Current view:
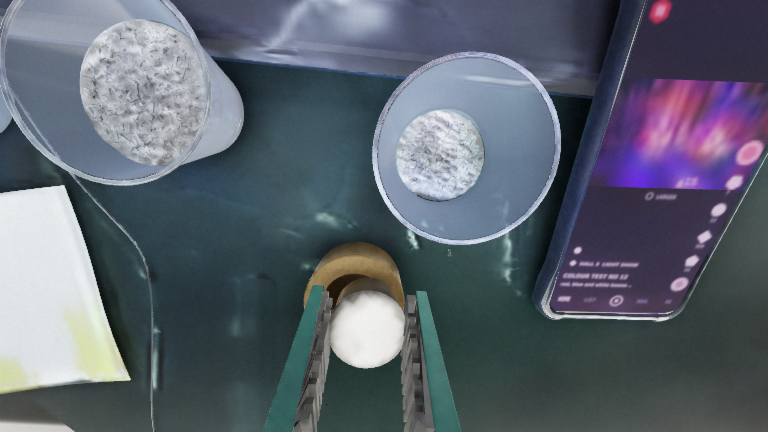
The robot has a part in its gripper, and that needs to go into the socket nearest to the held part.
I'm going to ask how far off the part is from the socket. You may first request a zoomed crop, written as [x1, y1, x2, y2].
[310, 220, 460, 370]
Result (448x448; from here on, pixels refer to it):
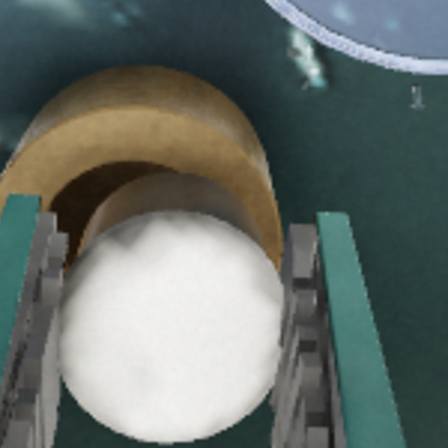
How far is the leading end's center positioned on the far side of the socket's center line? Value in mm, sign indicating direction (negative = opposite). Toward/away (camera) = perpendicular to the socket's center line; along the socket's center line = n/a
-0.8
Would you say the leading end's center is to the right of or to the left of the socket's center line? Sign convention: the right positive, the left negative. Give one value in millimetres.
6.2
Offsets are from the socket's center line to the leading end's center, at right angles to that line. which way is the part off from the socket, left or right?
right
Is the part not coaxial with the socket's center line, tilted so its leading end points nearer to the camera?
No
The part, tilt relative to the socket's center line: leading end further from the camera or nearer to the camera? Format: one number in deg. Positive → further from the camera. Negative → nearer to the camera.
4
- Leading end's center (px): [172, 260]
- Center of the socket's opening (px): [132, 251]
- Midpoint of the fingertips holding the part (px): [172, 271]
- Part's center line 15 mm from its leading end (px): [172, 306]
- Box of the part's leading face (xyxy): [79, 170, 264, 348]
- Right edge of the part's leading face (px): [264, 267]
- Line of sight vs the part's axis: 23 degrees
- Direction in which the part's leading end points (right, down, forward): [-0.05, -0.09, 0.99]
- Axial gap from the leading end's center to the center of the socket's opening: 3.2 mm
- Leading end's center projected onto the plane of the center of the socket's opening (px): [172, 250]
